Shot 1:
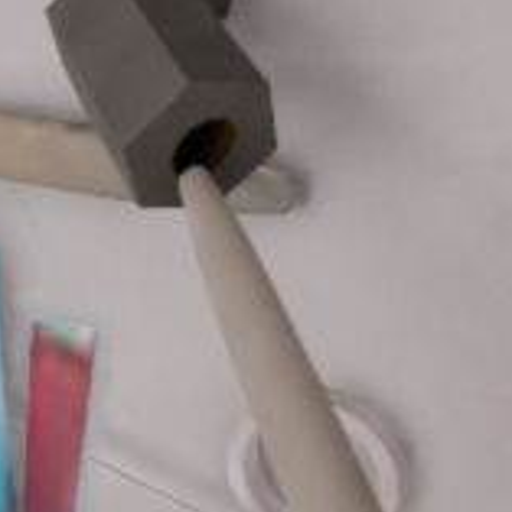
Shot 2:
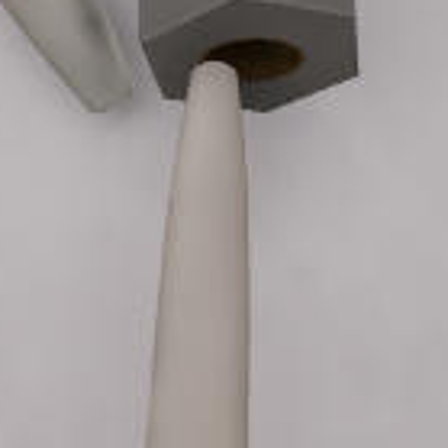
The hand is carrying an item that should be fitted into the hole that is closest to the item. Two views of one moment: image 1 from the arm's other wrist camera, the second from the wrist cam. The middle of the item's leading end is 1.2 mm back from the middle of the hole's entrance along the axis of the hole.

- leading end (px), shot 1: [191, 174]
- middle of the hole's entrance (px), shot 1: [203, 148]
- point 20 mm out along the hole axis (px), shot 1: [245, 211]
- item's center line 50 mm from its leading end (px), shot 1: [270, 361]
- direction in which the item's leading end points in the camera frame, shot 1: [-0.34, -0.68, 0.65]
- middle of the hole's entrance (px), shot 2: [252, 60]
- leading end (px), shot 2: [214, 67]
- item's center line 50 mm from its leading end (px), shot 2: [202, 352]
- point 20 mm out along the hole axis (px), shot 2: [256, 174]
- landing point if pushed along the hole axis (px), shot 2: [214, 60]
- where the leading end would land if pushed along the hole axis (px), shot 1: [189, 171]

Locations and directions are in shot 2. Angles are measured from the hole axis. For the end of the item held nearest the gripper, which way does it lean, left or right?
left

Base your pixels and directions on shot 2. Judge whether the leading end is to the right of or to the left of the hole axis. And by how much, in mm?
left, 6.2 mm

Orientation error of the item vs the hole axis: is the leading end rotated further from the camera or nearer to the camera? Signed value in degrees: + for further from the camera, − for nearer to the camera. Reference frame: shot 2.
6

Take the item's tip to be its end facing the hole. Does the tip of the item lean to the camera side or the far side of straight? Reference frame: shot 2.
It leans to the far side, by 6°.

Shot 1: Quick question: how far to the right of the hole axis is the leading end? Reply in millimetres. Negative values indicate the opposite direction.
-5.2

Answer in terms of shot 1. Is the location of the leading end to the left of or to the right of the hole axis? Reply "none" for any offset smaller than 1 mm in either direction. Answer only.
left
